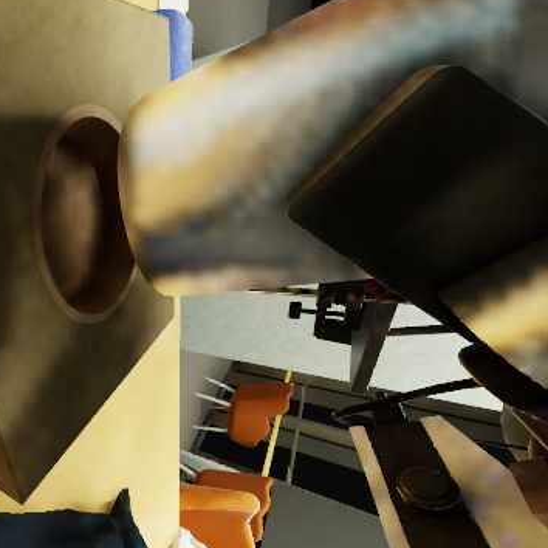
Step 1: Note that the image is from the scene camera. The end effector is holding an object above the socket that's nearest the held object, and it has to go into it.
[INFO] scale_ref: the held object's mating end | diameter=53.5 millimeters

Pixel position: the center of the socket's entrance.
(101, 223)
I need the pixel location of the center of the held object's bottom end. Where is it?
(148, 208)
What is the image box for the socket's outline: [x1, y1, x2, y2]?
[40, 116, 141, 314]
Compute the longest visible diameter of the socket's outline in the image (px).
198 px
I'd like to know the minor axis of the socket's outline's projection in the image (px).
100 px
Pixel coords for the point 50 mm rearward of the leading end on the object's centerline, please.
(391, 141)
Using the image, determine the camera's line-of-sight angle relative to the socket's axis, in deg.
59 degrees
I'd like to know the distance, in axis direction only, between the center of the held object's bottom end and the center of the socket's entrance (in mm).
12.2 mm
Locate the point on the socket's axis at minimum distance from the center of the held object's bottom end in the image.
(139, 221)
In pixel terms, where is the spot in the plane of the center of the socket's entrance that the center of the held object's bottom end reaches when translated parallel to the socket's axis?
(111, 211)
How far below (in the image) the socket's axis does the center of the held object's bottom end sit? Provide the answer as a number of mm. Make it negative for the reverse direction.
-3.5
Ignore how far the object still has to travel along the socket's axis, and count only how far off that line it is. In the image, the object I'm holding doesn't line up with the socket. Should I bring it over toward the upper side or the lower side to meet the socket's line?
lower
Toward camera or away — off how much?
6.1 mm away from the camera.
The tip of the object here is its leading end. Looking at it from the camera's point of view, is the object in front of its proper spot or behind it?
behind
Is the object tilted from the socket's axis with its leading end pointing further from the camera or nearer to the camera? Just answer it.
nearer
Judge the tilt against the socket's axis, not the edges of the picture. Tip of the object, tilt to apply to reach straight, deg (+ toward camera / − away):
-6°
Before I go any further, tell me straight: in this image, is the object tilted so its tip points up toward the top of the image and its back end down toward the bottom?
No
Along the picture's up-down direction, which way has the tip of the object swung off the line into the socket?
Downward
